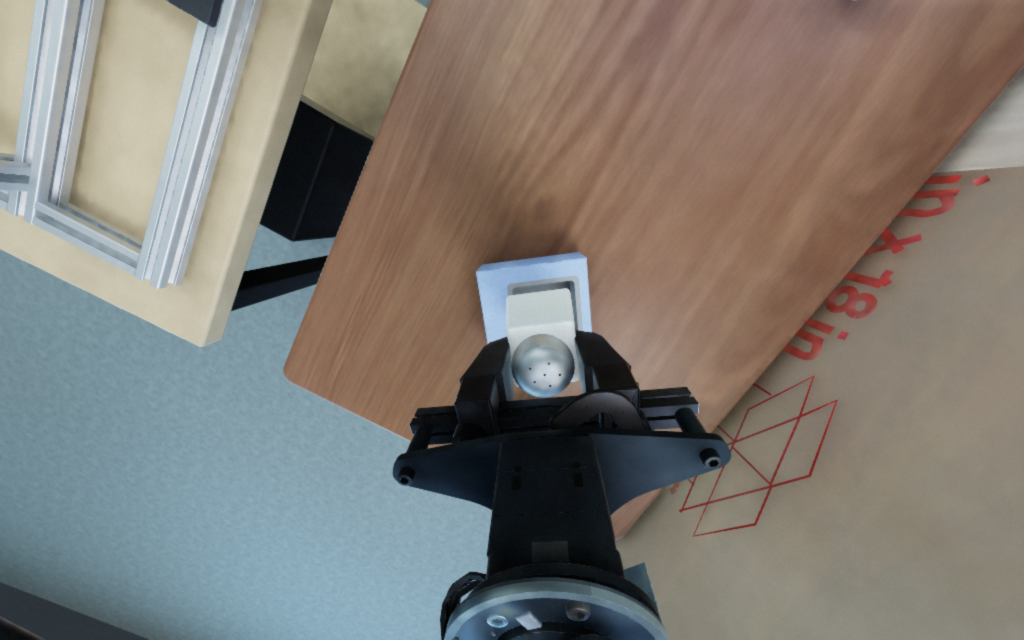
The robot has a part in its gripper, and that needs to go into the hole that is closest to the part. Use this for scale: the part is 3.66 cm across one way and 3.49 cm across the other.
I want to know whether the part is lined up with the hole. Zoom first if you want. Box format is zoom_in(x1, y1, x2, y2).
zoom_in(490, 250, 650, 410)
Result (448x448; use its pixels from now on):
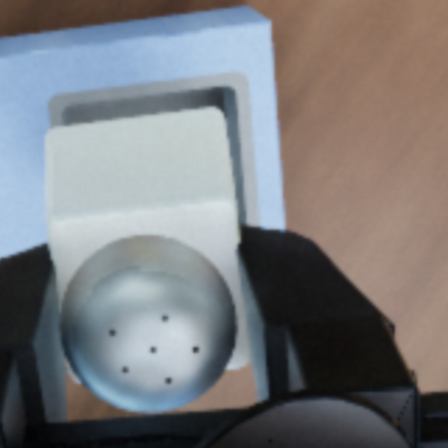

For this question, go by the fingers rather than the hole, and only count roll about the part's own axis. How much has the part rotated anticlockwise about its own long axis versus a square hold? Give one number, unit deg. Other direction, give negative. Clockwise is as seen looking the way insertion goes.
1

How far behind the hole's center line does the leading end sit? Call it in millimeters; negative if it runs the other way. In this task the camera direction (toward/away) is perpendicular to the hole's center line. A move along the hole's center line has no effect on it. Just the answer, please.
-4.4

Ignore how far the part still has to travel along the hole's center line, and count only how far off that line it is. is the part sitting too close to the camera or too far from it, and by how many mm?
too close to the camera, 4.4 mm

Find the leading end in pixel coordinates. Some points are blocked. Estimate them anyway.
[142, 197]

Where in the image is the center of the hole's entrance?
[156, 175]

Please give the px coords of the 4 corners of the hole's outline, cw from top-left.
[60, 106], [235, 84], [248, 242], [82, 261]

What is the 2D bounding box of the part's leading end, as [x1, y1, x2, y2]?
[44, 104, 238, 284]

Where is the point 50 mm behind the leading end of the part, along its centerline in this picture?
[150, 285]

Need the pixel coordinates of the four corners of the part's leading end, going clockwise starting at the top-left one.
[44, 127], [222, 104], [238, 264], [68, 284]

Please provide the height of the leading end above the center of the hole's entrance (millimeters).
30.0 mm

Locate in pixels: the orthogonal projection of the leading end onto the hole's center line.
[164, 213]

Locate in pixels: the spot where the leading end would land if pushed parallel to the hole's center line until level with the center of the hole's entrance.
[137, 161]
